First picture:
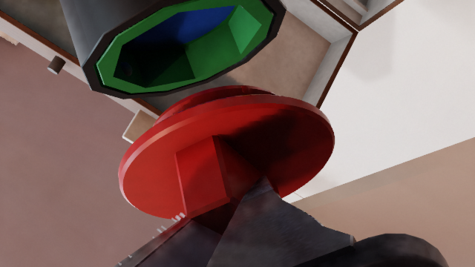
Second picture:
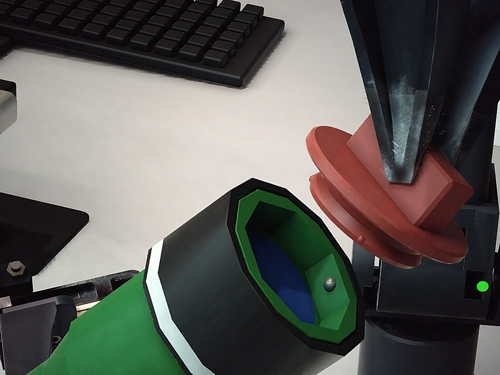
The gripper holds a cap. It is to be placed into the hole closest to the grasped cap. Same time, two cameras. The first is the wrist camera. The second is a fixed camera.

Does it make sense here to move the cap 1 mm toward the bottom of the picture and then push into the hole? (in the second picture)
Not yet. That move goes the wrong way. Swing the cap's back end 15.6° toward the bottom of the picture and 10.0° toward the viewer, pivoting on its leading end. Move the cap 1 mm toward the top of the picture. Then slide it straight in.
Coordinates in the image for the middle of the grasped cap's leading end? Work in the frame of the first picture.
(219, 129)
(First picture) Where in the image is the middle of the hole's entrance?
(188, 50)
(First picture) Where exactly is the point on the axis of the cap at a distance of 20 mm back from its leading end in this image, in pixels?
(236, 192)
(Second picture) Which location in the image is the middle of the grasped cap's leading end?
(362, 224)
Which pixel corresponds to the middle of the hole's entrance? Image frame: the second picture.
(298, 265)
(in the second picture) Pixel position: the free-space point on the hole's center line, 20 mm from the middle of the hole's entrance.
(347, 231)
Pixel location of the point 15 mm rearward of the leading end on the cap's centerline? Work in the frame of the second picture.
(393, 185)
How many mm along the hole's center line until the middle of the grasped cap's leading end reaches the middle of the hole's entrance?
26 mm
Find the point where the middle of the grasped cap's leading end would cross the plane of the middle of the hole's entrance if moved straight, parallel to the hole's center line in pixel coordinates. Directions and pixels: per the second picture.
(299, 267)
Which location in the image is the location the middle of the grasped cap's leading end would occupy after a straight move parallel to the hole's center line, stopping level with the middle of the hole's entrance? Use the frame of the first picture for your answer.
(190, 50)
